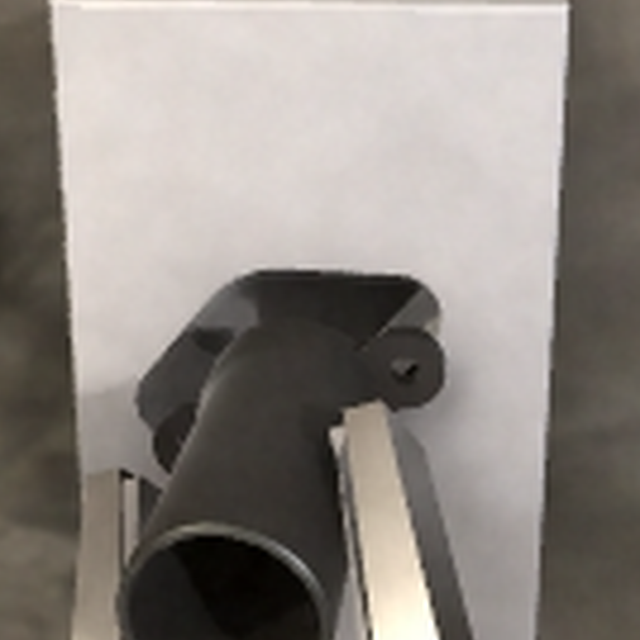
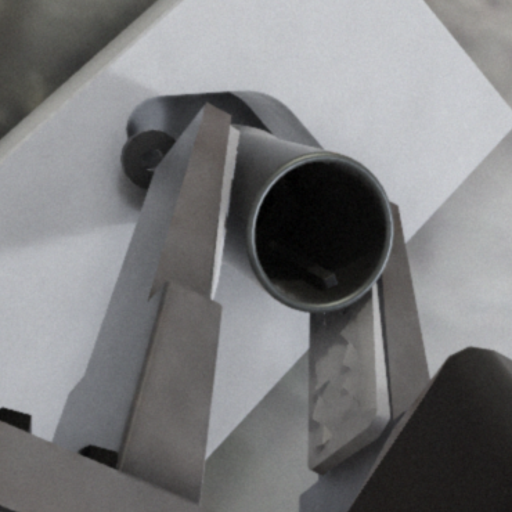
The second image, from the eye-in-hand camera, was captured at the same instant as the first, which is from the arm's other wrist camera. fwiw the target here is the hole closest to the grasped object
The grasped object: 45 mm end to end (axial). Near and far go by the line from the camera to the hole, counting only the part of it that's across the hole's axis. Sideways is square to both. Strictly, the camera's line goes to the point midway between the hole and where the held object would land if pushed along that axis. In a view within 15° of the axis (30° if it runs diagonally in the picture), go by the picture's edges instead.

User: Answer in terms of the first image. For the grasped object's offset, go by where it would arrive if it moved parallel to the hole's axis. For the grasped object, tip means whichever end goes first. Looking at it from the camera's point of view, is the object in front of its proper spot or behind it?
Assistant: behind

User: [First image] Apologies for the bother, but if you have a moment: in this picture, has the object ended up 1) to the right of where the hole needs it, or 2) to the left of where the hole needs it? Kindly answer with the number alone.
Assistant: 1

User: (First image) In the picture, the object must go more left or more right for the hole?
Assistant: More left
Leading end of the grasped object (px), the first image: (297, 400)
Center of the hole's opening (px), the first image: (283, 360)
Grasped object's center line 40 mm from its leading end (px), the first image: (233, 592)
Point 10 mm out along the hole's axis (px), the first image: (269, 396)
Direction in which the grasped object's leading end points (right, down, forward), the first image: [0.17, -0.25, 0.95]
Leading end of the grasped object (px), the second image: (228, 190)
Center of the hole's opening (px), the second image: (242, 161)
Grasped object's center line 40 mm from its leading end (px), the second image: (309, 226)
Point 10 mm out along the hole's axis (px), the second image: (259, 167)
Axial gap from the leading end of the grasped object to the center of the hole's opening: 0.5 mm
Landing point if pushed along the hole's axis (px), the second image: (228, 189)
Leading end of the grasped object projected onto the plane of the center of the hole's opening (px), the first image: (298, 398)
